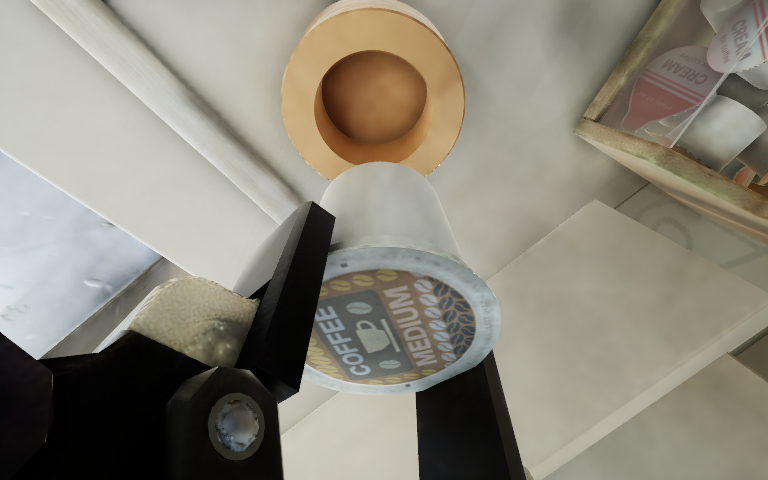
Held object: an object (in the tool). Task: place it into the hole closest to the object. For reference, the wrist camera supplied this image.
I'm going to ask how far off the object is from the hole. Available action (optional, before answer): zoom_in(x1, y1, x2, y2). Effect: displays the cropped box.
zoom_in(120, 0, 550, 430)
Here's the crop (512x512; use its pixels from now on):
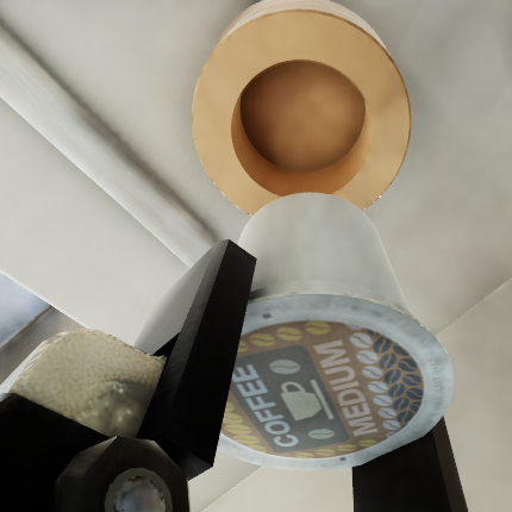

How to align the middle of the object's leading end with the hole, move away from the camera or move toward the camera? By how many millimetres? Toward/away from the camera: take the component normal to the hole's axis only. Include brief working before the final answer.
Leading end at (309, 254), hole at (301, 136)
Gap along the axis ≈ 34.4 mm
Pushed straight in, it lands at (310, 192)
Its miss has a component of 55.1 px away from the camera
Scale that way ≈ 3.1 px/mm
Offset = 55.1 / 3.1 = 17.8 mm
Answer: toward, 17.8 mm

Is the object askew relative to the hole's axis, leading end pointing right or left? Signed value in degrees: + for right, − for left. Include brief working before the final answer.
Leading end at (309, 254)
30 mm back along its center line: (311, 340)
If it were straight, that would be at (309, 339)
The difference has a component of 1.9 px right
At about 4.86 px/mm, that's 1.9 / 4.86 = 0.4 mm
Its tail end leans asin(0.4 / 30) = 1° that way, so its leading end points left
Answer: -1

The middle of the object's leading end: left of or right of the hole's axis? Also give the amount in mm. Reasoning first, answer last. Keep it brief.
Leading end at (309, 254), hole at (301, 136)
Gap along the axis ≈ 34.4 mm
Pushed straight in, it lands at (310, 192)
Its miss has a component of 9.8 px right
Scale that way ≈ 3.28 px/mm
Offset = 9.8 / 3.28 = 3.0 mm
Answer: right, 3.0 mm
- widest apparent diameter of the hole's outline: 142 px
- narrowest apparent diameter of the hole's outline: 139 px
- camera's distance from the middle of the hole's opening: 13.7 cm
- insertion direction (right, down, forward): [0.00, -0.63, 0.77]
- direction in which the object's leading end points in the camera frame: [-0.02, -0.64, 0.77]
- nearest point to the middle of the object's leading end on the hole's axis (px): (299, 191)
